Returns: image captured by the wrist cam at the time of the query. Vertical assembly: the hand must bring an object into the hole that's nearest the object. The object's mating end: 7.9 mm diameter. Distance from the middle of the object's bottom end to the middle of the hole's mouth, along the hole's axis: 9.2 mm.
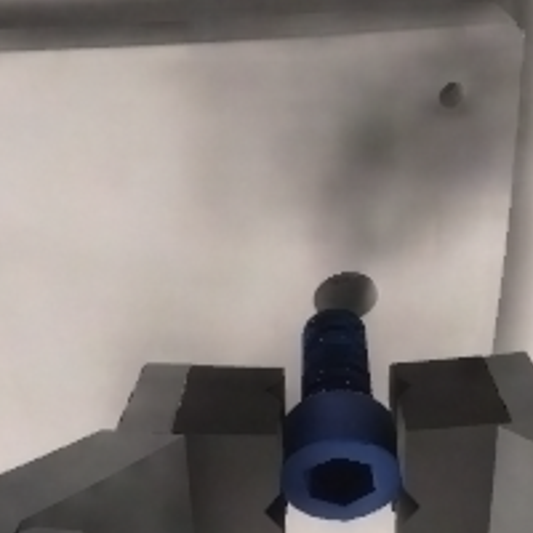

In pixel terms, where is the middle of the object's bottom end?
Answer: [333, 331]

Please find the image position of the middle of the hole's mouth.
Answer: [346, 297]

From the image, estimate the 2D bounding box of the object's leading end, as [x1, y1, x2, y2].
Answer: [302, 305, 365, 356]

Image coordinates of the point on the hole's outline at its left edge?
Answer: [314, 304]

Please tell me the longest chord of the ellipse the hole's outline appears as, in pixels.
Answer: 64 px

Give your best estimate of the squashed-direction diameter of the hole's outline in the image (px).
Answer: 47 px

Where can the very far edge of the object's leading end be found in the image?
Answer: [339, 355]

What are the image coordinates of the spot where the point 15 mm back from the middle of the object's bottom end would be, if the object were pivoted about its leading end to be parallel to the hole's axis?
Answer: [351, 416]

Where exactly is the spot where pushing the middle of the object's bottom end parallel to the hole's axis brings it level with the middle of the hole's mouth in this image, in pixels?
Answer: [324, 287]

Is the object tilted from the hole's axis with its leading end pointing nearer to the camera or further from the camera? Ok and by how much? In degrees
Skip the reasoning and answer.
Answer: further, 9°

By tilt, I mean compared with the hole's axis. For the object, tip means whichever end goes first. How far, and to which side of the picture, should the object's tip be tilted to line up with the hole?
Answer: 5° to the left

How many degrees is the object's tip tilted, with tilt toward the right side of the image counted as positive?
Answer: 5°

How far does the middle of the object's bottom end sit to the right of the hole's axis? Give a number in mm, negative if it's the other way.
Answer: -3

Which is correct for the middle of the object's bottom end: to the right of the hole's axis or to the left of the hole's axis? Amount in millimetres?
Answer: left, 3 mm

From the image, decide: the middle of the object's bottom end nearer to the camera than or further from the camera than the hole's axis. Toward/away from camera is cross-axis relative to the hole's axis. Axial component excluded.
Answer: nearer
